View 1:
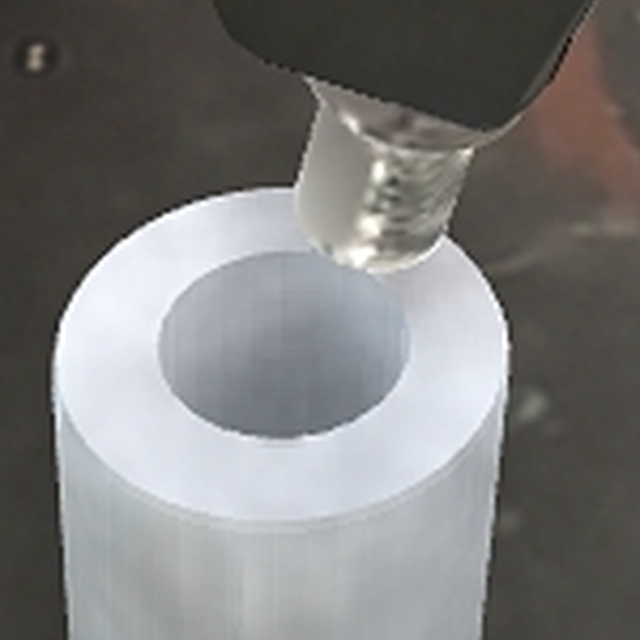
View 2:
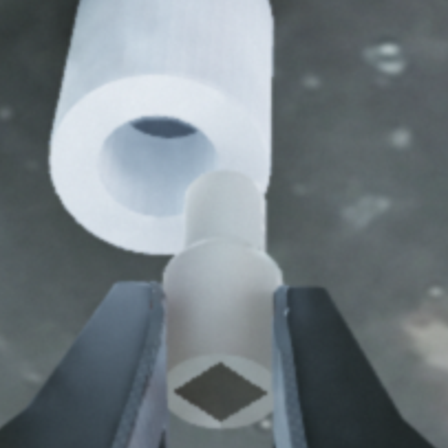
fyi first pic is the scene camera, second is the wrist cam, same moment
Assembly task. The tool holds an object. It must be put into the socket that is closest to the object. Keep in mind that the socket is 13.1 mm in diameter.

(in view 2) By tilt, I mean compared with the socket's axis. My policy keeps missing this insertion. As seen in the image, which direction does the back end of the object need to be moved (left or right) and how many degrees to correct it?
Left, 2 degrees
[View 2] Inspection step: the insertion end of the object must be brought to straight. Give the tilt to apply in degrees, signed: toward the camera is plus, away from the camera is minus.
-11°
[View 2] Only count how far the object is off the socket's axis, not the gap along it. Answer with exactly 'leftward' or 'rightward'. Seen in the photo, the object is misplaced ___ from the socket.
rightward
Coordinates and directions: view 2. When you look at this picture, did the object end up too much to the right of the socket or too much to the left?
right
